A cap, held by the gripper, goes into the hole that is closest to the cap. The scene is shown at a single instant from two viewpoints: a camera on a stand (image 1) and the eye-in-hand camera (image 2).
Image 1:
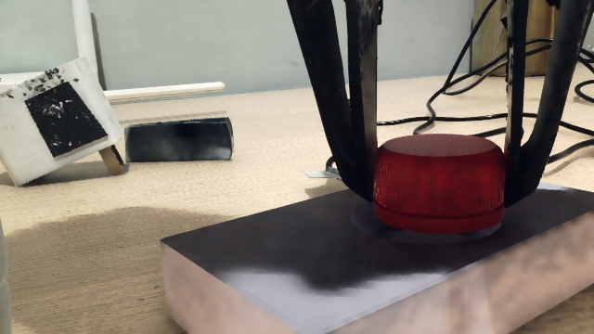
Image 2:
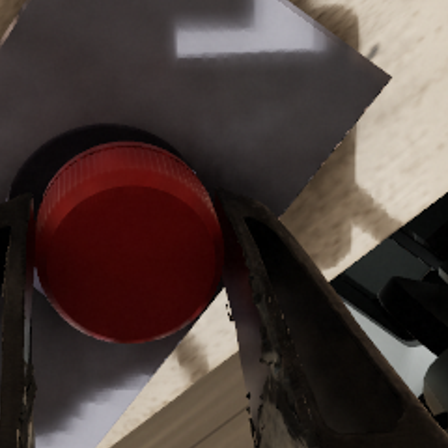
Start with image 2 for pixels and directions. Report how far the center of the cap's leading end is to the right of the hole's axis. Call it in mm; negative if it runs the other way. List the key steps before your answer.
Leading end at (124, 224), hole at (105, 222)
Gap along the axis ≈ 1.5 mm
Pushed straight in, it lands at (123, 221)
Its miss has a component of 18.2 px right
Scale that way ≈ 5.58 px/mm
Offset = 18.2 / 5.58 = 3.3 mm
Answer: 3.3

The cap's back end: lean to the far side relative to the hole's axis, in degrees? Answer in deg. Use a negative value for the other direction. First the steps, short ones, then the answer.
If it were straight, the cap would be seen about 22° from end-on
It's seen about 22° from end-on
Its back end leans 22 - 22 = 0°
Answer: 0

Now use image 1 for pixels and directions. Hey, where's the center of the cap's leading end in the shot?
(437, 211)

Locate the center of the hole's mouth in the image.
(423, 216)

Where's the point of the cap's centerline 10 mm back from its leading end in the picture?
(437, 172)

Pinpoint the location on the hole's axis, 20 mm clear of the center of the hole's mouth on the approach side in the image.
(424, 137)

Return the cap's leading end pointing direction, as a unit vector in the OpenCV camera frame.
[0.05, 0.97, 0.24]

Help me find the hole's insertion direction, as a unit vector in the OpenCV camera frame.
[0.05, 0.97, 0.24]

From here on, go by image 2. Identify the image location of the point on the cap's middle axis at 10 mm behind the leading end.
(128, 247)

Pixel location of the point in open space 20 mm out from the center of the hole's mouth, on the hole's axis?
(110, 270)

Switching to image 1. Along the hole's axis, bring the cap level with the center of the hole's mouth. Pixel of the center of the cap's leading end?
(437, 217)
